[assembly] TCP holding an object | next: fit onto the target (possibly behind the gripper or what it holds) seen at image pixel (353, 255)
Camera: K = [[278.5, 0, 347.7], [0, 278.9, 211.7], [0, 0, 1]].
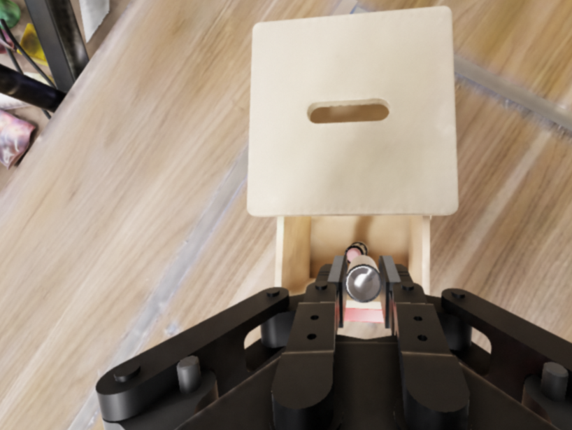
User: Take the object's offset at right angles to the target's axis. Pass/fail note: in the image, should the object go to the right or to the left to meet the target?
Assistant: To the left

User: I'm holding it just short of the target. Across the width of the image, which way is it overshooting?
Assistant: To the right.

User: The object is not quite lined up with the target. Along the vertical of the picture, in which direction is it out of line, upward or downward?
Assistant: Downward

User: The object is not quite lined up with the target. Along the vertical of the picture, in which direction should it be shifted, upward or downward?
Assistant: Upward

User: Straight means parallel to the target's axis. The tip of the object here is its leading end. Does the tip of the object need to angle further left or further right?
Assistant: Further right
